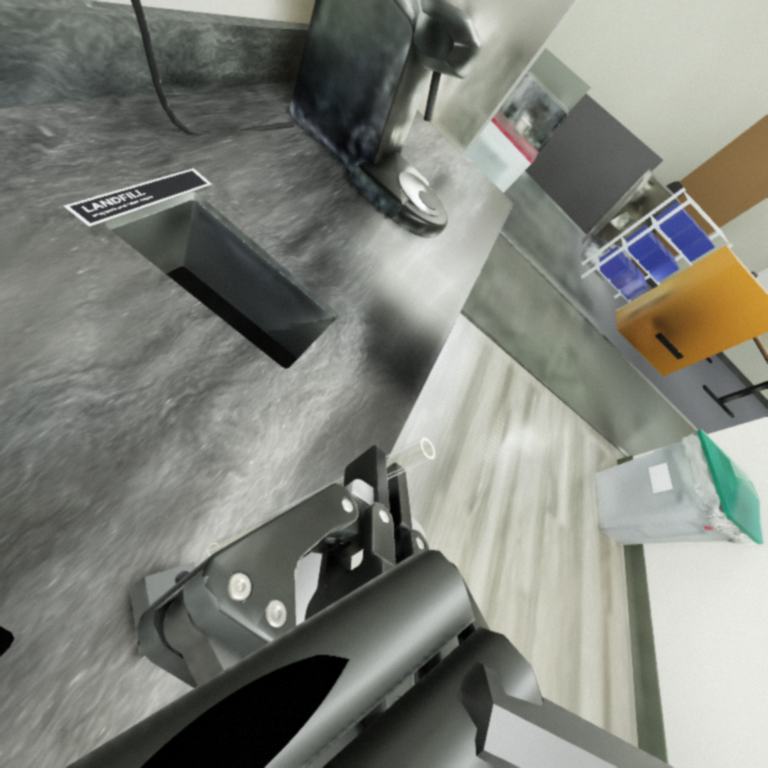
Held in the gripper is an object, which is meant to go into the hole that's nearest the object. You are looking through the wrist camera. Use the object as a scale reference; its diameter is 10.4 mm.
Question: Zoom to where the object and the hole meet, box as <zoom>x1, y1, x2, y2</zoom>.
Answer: <zoom>150, 500, 260, 610</zoom>
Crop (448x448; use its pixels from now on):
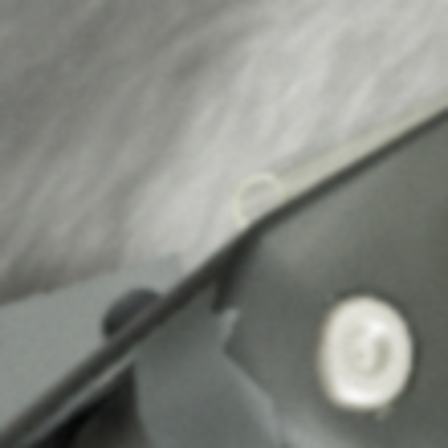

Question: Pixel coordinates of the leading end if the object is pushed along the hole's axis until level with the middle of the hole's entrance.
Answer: (173, 276)

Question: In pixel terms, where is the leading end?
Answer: (258, 203)

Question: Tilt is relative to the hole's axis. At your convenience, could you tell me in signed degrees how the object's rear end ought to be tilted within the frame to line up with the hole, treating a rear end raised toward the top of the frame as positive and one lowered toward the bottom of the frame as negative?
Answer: +9.3°

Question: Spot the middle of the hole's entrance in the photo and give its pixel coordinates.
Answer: (137, 322)

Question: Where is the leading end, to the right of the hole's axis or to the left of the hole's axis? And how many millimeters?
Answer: Right, 2.7 mm

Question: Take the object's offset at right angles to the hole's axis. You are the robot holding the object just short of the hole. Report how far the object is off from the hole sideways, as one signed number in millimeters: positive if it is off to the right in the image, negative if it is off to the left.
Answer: +2.7 mm

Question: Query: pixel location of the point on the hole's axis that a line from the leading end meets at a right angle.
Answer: (223, 249)

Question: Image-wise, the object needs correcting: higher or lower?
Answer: Lower

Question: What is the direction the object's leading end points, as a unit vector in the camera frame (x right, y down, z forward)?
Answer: [-0.71, 0.46, 0.53]

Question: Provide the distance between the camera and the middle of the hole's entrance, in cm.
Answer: 34.6 cm

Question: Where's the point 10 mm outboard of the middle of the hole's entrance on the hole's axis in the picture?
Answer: (160, 302)

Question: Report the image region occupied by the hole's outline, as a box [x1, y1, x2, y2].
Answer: [102, 288, 171, 357]
